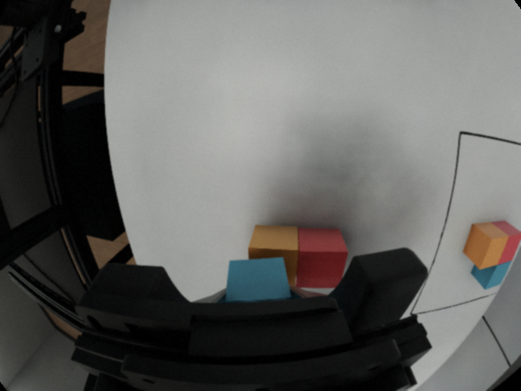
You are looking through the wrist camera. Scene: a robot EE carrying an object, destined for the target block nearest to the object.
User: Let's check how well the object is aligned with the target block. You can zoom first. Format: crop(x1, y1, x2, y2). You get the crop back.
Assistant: crop(200, 230, 320, 350)
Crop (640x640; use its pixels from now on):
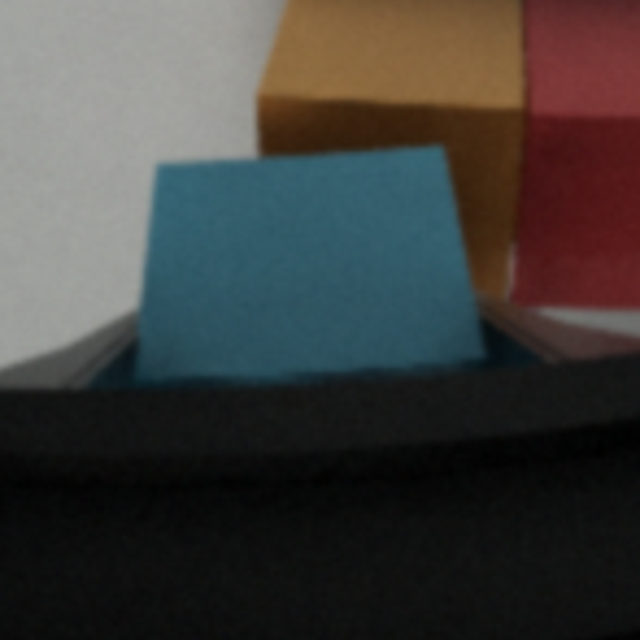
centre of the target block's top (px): [386, 206]
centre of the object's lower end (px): [307, 256]
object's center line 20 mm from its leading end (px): [312, 356]
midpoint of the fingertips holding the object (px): [300, 322]
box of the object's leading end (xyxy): [155, 144, 443, 349]
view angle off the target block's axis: 39 degrees
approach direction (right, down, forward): [0.13, -0.34, 0.93]
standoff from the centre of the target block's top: 13.1 mm
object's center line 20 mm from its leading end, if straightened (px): [287, 350]
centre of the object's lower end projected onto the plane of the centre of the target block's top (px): [319, 203]
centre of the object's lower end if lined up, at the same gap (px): [379, 260]
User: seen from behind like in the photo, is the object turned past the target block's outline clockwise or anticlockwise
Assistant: anticlockwise
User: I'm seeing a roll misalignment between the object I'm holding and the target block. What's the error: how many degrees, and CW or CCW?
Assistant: 2° CCW
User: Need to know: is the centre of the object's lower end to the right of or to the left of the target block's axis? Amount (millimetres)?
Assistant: left, 10.4 mm
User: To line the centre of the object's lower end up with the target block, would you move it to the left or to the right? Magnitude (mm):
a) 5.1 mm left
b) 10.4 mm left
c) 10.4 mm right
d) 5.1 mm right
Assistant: c
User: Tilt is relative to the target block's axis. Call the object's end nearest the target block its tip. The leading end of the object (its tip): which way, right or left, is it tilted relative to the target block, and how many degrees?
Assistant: Left, 10°
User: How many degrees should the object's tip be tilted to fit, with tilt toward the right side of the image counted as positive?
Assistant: 10°
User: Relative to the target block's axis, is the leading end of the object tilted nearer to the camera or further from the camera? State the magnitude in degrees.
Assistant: nearer, 2 degrees
